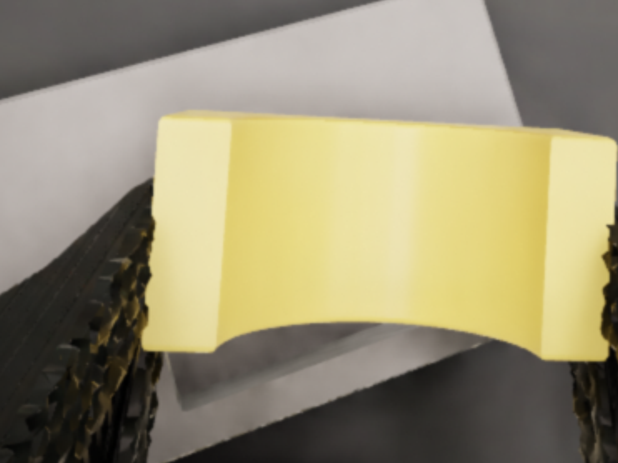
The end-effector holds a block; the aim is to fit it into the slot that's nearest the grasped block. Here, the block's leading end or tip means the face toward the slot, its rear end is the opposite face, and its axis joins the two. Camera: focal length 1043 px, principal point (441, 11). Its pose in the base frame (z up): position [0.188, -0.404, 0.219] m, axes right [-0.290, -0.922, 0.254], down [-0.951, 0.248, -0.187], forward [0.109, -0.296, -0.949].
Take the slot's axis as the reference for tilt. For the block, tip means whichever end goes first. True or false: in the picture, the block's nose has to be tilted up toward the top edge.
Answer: False
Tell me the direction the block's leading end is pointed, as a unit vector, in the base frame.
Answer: [0.08, -0.15, -0.99]
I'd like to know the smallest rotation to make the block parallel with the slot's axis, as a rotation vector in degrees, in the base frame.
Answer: [9, 5, 0]
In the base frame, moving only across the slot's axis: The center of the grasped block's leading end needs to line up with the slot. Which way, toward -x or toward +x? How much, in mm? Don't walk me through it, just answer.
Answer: 7.3 mm -x
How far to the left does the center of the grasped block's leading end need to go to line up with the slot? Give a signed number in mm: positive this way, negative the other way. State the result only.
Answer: +2.8
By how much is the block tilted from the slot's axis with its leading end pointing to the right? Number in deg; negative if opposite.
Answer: +7
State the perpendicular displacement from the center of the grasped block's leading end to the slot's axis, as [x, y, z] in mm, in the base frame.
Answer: [-7.3, 5.2, 0.0]
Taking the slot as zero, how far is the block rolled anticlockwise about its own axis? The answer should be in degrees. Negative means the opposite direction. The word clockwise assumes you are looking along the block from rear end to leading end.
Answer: -19
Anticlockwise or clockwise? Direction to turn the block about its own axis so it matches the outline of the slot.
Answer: Anticlockwise
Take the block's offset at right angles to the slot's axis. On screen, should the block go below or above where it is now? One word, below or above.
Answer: below
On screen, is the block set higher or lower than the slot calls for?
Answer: higher
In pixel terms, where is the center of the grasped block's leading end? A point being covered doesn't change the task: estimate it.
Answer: (372, 214)
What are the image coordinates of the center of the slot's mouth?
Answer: (329, 265)
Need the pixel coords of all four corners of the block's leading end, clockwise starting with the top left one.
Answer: (184, 109), (563, 129), (555, 315), (169, 304)
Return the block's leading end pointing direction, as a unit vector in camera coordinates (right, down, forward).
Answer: [-0.13, 0.07, 0.99]
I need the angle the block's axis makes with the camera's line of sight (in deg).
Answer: 8
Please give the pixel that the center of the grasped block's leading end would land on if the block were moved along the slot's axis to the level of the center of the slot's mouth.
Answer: (346, 214)
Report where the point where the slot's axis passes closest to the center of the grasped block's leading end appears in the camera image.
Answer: (353, 272)
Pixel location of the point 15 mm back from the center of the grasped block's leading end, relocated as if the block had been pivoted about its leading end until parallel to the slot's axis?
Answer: (393, 214)
